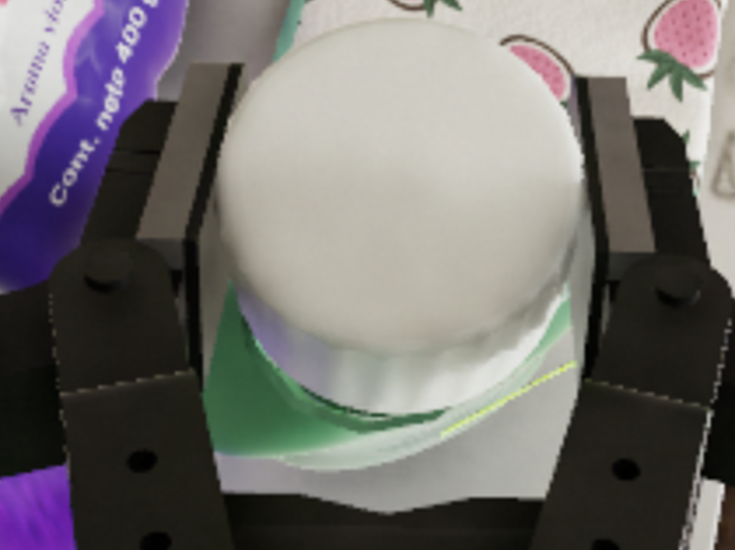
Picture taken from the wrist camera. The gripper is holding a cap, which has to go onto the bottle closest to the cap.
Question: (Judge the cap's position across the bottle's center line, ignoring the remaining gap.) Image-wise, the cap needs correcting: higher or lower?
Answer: Lower

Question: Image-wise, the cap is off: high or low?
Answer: High

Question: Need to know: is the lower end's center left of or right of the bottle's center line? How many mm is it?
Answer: 3 mm right

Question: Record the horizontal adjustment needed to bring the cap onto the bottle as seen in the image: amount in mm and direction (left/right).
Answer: 3 mm left

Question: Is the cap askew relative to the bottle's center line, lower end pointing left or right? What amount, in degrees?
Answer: 1° left

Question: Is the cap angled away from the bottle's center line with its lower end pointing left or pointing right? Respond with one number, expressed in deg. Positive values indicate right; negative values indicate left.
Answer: -1

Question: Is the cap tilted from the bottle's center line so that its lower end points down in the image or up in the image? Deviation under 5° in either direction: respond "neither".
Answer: down

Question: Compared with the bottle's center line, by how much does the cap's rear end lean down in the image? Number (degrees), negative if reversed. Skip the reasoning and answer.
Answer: -10

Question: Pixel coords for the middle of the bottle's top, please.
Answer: [376, 286]

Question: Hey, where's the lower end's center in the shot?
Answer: [400, 254]

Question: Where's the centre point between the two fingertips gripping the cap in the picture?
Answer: [406, 149]

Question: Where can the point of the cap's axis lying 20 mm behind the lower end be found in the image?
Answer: [402, 210]

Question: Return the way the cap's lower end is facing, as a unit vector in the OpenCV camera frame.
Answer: [-0.08, 0.44, 0.89]

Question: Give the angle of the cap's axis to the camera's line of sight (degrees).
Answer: 15

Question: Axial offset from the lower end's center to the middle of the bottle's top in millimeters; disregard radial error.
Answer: Hard to tell when looking along the axis: about 0 to 19 mm. A look from the side would settle it.

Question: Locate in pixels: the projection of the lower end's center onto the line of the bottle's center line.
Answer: [375, 284]

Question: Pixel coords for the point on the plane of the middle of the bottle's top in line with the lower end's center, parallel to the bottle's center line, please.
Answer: [400, 258]
